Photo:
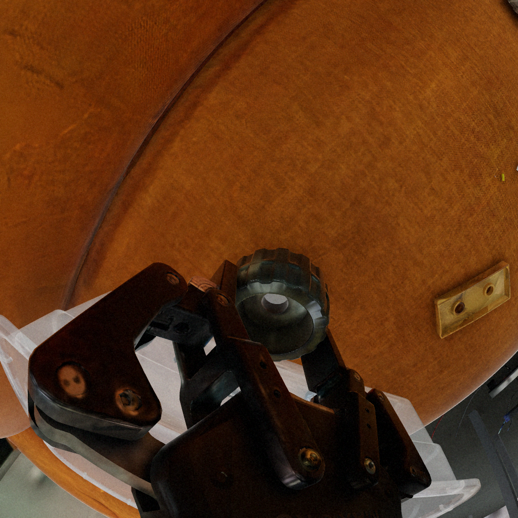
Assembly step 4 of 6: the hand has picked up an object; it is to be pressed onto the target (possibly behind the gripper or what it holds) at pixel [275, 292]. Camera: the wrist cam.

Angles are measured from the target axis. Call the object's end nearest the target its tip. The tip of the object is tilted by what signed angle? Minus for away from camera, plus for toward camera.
+8°
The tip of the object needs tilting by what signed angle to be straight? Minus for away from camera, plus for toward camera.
-8°
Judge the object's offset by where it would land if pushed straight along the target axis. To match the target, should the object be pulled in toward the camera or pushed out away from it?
Pushed out
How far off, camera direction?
2.8 mm too close to the camera.
